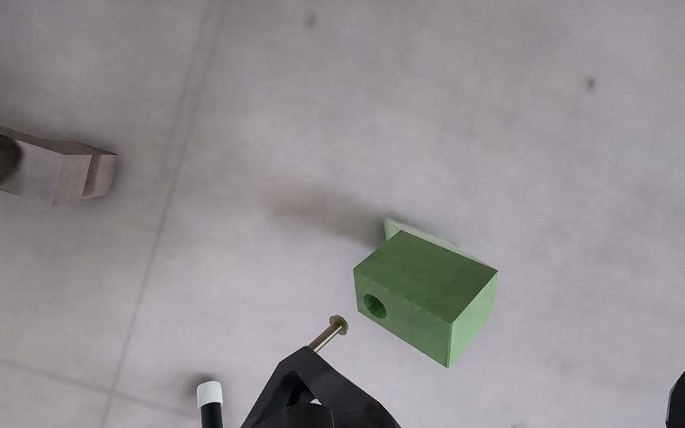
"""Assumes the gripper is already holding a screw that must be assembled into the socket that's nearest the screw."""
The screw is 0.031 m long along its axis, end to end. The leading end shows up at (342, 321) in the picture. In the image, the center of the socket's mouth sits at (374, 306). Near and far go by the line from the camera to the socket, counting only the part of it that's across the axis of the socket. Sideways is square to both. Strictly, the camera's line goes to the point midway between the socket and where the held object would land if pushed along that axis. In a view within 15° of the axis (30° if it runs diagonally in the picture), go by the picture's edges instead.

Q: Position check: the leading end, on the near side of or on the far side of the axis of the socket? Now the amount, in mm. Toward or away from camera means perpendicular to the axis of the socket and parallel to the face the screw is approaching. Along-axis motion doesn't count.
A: far side, 9.0 mm
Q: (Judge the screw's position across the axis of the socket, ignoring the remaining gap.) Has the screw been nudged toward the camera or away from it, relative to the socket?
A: Away from it
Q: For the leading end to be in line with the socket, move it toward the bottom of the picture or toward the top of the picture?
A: down
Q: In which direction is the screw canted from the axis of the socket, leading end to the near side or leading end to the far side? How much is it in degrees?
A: far side, 8°
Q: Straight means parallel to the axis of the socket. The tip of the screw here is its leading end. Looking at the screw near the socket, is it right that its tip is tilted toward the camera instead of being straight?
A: No
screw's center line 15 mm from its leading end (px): (320, 342)
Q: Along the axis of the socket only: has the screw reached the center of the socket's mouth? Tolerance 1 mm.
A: no
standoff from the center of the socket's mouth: 12.8 mm
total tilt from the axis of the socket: 8°
